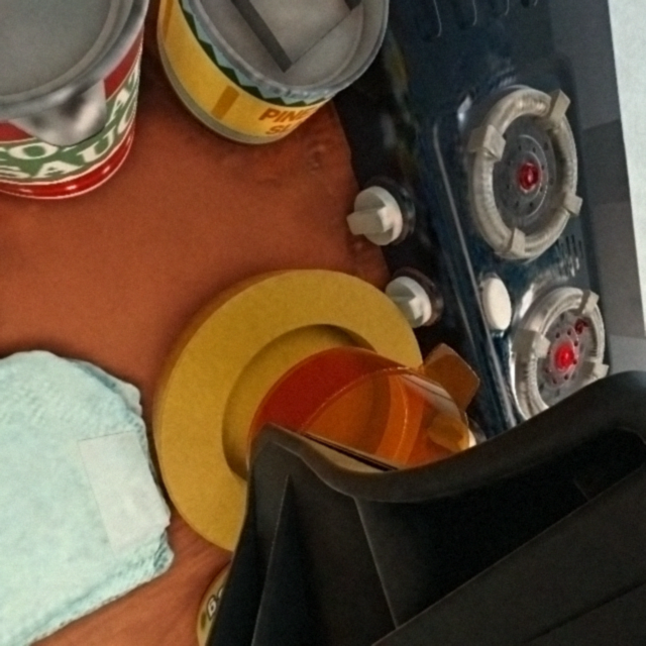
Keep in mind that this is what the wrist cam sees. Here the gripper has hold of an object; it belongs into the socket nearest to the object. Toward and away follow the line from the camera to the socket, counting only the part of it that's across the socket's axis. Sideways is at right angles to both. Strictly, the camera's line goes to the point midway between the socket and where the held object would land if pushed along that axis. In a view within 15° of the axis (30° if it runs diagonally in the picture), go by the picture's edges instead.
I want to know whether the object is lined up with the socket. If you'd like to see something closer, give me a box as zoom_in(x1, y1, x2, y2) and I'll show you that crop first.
zoom_in(130, 150, 510, 530)
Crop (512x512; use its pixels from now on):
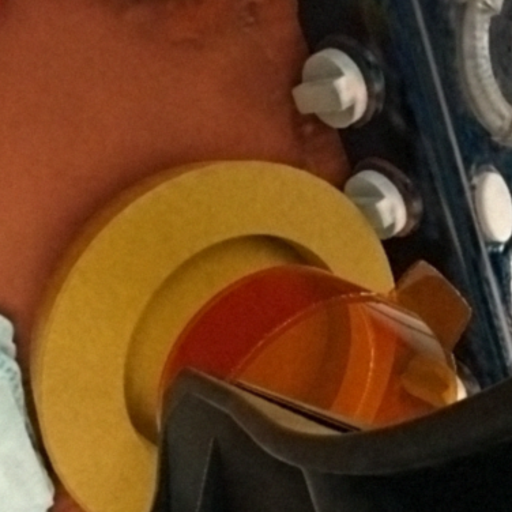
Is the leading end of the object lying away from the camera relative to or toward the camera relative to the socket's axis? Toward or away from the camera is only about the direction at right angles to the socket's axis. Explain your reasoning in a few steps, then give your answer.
Leading end at [276, 382], socket at [250, 359]
Gap along the axis ≈ 9.1 mm
Pushed straight in, it lands at [263, 372]
Its miss has a component of 18.2 px away from the camera
Scale that way ≈ 2.34 px/mm
Offset = 18.2 / 2.34 = 7.8 mm
=> away
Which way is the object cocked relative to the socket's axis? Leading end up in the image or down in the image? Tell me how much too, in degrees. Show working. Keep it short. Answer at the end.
Leading end at [276, 382]
10 mm back along its center line: [291, 397]
If it were straight, that would be at [292, 394]
The difference has a component of 2.5 px down in the image
At about 3.19 px/mm, that's 2.5 / 3.19 = 0.8 mm
Its tail end leans asin(0.8 / 10) = 5° that way, so its leading end points up in the image
=> 5 deg up
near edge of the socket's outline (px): [157, 287]
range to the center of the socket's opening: 18.0 cm
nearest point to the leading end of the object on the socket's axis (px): [263, 368]
